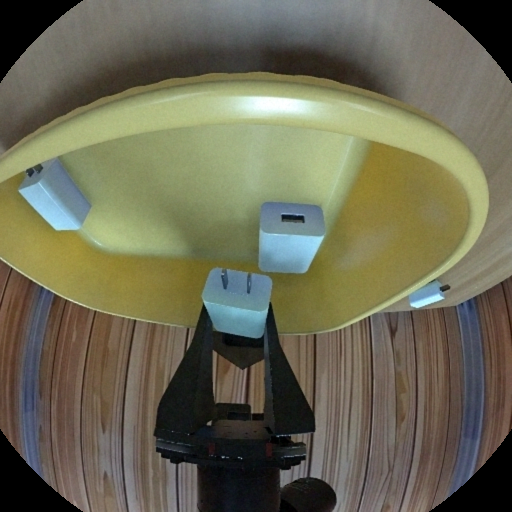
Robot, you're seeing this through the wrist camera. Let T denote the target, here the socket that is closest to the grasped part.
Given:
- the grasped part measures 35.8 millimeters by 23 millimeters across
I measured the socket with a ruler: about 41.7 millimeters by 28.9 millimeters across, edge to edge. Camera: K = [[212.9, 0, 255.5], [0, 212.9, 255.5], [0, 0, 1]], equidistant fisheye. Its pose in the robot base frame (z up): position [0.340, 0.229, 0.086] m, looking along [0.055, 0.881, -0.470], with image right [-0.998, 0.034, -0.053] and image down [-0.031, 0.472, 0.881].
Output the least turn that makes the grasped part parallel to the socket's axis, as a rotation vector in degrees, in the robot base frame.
[-10, 0, 1]
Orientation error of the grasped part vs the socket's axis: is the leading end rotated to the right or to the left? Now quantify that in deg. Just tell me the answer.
Left, 1.4°
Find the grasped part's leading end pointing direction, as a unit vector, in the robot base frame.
[0.05, 0.98, 0.18]
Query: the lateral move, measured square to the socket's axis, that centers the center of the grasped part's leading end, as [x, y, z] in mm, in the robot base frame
[-1.1, 0.0, 2.2]
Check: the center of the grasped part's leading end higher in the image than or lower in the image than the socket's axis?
Higher
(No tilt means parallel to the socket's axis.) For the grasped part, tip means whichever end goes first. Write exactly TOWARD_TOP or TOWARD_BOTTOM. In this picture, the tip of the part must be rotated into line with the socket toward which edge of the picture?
TOWARD_TOP
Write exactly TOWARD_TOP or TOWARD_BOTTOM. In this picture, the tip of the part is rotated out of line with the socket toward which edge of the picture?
TOWARD_BOTTOM
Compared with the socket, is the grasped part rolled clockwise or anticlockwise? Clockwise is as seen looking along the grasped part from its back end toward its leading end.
Clockwise
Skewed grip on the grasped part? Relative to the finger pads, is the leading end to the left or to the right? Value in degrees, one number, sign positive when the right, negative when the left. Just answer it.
+0.1
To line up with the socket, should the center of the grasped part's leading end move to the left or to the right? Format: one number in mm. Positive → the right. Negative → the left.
+1.0
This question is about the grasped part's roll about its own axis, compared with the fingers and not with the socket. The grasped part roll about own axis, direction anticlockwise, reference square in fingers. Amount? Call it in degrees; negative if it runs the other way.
-10.0
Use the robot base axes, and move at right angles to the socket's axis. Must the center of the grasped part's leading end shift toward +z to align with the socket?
Yes
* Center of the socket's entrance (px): x=244, y=331
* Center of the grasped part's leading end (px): x=240, y=320
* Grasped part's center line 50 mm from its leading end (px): x=237, y=286
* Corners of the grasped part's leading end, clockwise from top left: x=220, y=302, x=267, y=310, x=262, y=339, x=212, y=330
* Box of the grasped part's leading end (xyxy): [212, 302, 267, 339]
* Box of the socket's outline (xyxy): [221, 315, 267, 348]
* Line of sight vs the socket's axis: 8.1°
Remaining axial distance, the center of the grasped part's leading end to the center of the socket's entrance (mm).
Can't tell exactly from nearly end-on: roughly 29 to 50 mm. A side view would settle it.
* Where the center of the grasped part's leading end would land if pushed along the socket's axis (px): x=243, y=329
